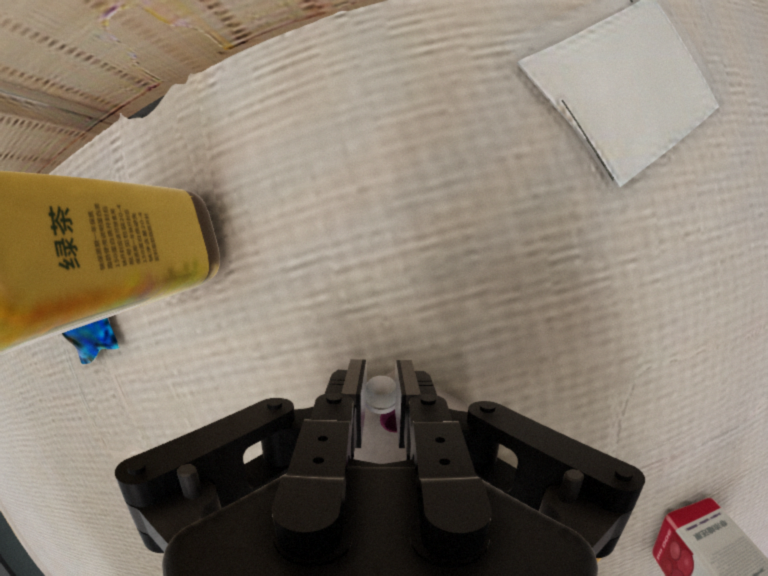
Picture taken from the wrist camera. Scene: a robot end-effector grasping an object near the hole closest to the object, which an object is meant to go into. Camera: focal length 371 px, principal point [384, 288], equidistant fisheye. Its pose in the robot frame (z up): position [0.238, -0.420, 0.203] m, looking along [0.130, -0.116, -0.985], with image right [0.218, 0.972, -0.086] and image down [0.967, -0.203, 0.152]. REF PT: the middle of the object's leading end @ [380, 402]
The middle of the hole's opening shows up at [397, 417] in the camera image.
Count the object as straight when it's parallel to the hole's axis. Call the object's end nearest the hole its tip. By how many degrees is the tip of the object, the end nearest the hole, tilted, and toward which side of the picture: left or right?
17° to the left
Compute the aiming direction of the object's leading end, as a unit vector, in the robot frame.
[0.91, -0.26, -0.33]
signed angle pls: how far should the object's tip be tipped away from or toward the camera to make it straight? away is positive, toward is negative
+5°
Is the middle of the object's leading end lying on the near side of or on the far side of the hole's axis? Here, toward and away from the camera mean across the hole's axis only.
near side
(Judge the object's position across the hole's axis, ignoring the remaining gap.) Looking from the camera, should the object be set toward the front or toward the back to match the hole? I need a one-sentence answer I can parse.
It should be set toward the back.
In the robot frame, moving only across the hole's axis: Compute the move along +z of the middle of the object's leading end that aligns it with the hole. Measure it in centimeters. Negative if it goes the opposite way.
-0.21
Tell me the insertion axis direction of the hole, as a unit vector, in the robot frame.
[0.87, 0.00, -0.49]
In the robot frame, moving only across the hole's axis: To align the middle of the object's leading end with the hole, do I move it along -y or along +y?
+y
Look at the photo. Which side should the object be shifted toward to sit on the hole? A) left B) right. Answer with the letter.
B
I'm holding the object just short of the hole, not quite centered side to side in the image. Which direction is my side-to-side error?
Leftward.
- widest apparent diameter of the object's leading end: 33 px
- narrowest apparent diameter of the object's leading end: 23 px
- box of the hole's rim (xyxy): [382, 404, 413, 430]
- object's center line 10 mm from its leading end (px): [381, 385]
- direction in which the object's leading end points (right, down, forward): [-0.02, 0.88, 0.47]
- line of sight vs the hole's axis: 34°
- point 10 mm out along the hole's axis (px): [393, 406]
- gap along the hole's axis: 1.77 cm
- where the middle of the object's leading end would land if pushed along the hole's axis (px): [389, 422]
